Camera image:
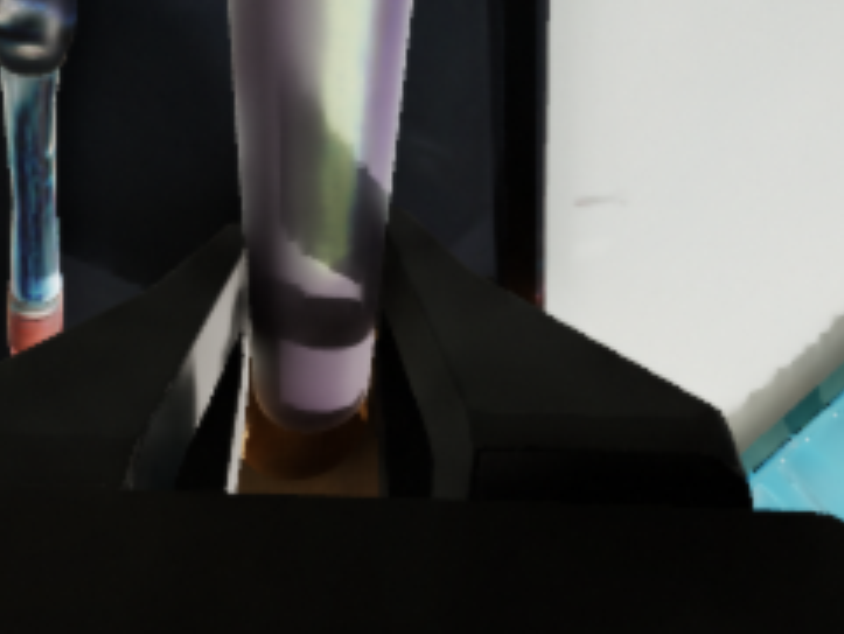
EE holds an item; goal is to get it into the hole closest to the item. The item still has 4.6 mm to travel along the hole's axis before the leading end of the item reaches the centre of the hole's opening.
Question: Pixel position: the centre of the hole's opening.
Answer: [296, 415]
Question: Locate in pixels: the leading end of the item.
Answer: [309, 380]
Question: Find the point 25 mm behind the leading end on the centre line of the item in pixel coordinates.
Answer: [311, 295]
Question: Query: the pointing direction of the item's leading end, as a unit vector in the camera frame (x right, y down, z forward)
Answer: [-0.05, 0.50, 0.86]
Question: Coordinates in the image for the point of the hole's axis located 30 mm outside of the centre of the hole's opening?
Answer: [270, 307]
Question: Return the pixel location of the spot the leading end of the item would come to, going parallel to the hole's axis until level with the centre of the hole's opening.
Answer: [312, 395]
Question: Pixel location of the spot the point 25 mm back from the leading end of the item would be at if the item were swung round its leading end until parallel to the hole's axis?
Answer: [289, 287]
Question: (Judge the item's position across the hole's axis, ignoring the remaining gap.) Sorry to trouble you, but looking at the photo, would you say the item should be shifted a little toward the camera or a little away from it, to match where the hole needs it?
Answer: toward
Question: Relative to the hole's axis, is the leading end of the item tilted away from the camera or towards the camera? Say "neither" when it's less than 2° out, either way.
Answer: away
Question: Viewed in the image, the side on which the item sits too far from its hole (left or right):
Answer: Right
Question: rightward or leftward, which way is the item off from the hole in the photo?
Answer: rightward
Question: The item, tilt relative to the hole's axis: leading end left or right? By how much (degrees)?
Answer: 6.0° left
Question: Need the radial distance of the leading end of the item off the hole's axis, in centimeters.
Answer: 0.40
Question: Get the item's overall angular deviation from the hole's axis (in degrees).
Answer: 7.4
